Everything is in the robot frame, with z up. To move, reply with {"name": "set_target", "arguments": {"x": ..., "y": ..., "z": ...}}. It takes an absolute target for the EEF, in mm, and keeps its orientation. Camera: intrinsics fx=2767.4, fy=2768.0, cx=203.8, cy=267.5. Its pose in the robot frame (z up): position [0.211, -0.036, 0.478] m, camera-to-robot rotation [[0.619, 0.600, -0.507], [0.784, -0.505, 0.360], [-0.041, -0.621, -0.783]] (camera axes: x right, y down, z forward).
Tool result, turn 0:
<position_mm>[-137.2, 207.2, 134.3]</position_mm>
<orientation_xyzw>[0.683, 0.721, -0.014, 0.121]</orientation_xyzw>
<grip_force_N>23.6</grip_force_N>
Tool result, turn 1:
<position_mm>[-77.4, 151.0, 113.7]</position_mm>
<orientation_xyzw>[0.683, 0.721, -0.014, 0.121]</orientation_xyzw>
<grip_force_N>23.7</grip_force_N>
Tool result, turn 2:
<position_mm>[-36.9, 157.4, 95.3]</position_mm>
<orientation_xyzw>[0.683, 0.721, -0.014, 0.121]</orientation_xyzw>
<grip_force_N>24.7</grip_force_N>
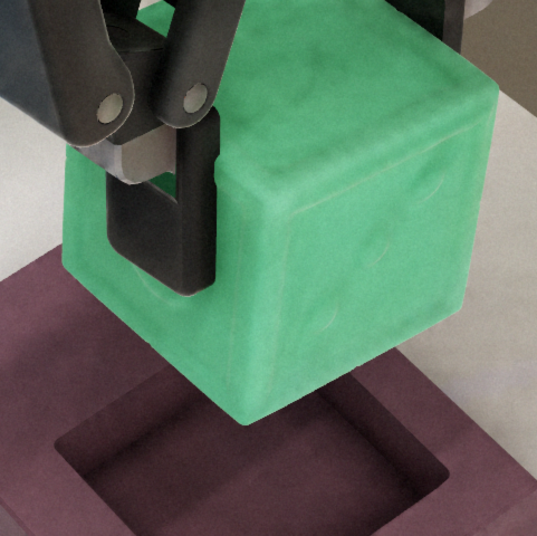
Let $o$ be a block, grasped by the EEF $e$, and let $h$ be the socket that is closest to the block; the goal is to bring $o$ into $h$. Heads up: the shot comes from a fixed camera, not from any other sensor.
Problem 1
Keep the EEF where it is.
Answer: {"name": "set_target", "arguments": {"x": -36.9, "y": 157.4, "z": 95.3}}

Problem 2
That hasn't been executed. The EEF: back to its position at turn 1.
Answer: {"name": "set_target", "arguments": {"x": -77.4, "y": 151.0, "z": 113.7}}

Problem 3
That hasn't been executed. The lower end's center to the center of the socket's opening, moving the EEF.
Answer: {"name": "set_target", "arguments": {"x": -36.9, "y": 153.2, "z": 44.1}}
